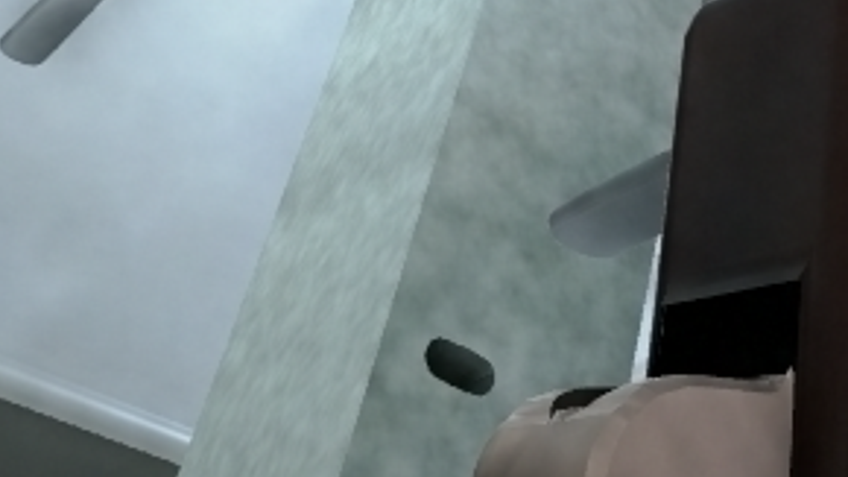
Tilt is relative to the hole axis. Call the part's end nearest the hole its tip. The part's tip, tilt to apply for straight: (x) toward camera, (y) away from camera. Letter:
x

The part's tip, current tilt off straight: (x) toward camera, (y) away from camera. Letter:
y

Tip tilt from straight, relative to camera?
10° away from the camera.

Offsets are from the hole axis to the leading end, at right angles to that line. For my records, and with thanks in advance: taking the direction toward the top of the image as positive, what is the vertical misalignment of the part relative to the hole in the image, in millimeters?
+5.6 mm

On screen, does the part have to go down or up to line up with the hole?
Down

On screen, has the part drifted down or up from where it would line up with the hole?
Up
